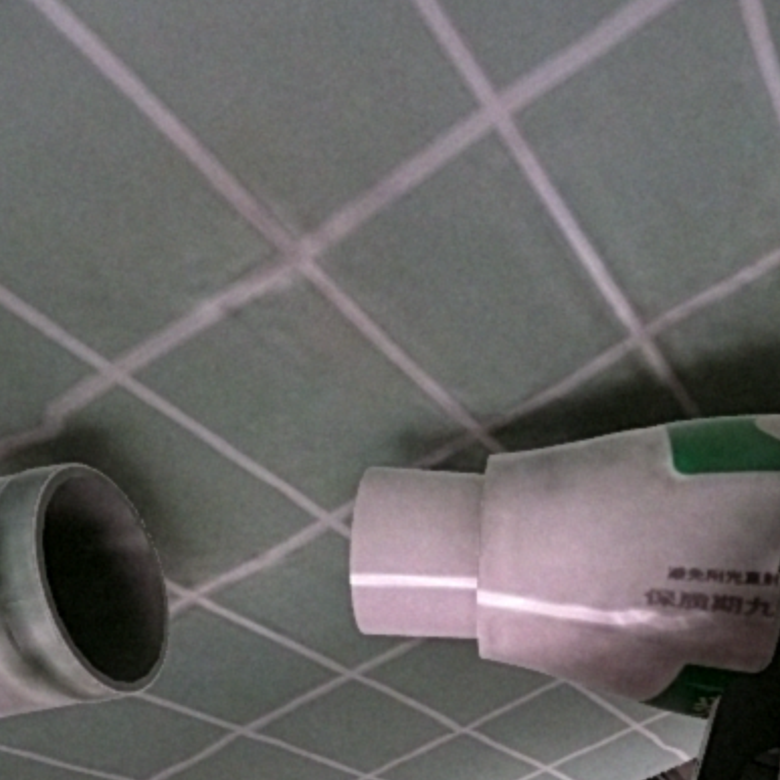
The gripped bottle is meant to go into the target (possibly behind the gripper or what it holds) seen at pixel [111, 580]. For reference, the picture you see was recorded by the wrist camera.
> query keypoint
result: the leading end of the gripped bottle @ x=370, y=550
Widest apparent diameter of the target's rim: 214 px
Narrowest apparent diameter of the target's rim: 108 px
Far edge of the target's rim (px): x=158, y=572
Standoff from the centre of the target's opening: 38.2 mm
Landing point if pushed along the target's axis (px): x=143, y=591
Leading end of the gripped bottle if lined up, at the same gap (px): x=355, y=537
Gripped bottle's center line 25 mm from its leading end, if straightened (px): x=509, y=525

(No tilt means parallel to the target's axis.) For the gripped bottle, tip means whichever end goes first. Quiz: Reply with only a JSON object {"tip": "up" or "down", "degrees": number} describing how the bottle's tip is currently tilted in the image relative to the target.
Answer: {"tip": "up", "degrees": 14}

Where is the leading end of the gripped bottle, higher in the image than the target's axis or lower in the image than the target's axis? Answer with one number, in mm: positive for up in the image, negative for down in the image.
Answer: -2.7

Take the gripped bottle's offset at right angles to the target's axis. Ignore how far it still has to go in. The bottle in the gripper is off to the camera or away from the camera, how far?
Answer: Away from the camera, 9.4 mm.
